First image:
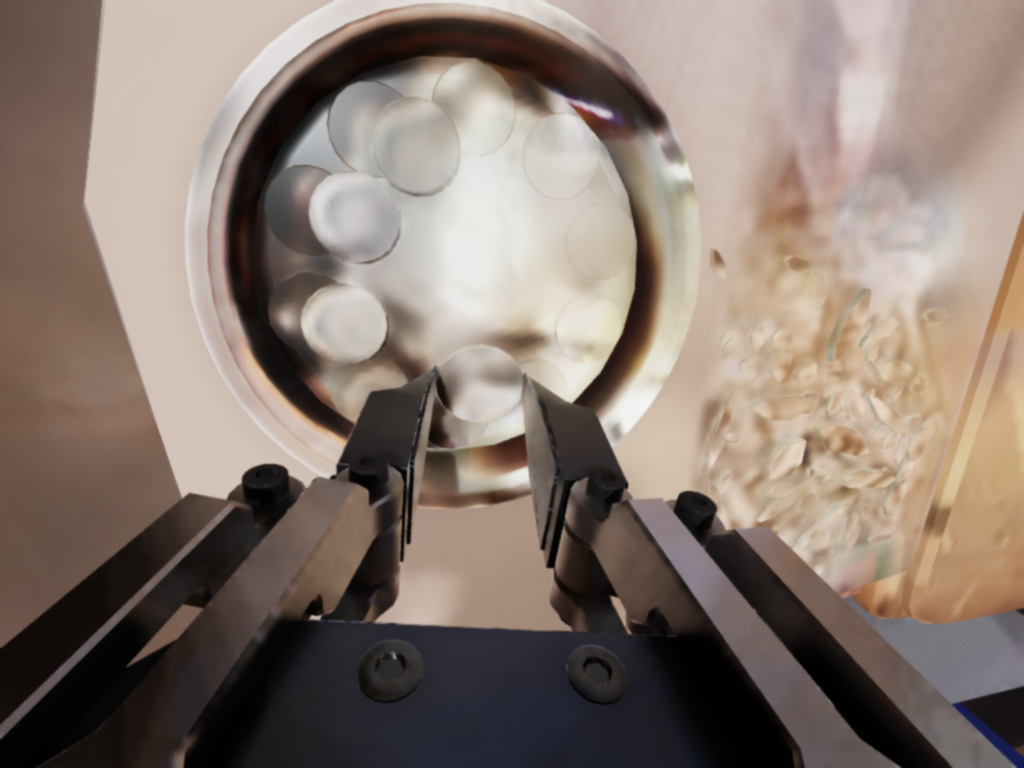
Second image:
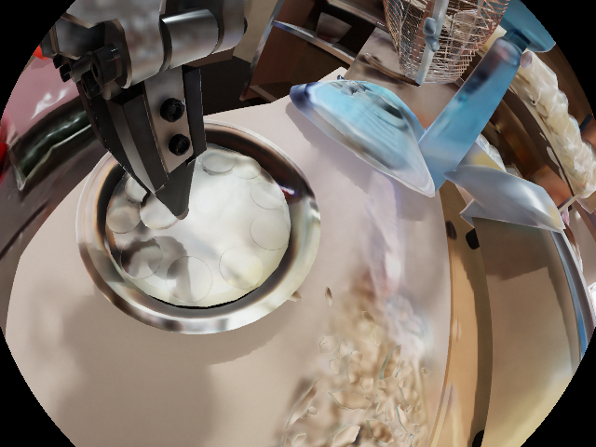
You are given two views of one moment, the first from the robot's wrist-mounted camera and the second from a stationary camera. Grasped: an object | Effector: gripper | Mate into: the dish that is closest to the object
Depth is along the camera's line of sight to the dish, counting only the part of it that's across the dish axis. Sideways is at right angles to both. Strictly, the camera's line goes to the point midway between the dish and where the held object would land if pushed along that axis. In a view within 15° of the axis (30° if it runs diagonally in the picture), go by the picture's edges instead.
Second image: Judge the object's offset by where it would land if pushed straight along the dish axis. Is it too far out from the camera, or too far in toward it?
Too far in toward the camera, 18 mm.
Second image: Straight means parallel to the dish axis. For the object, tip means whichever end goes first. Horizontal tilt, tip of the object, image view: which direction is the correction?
Left
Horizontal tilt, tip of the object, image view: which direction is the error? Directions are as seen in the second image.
Right
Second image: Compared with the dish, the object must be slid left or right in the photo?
Right
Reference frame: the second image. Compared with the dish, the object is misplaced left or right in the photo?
Left
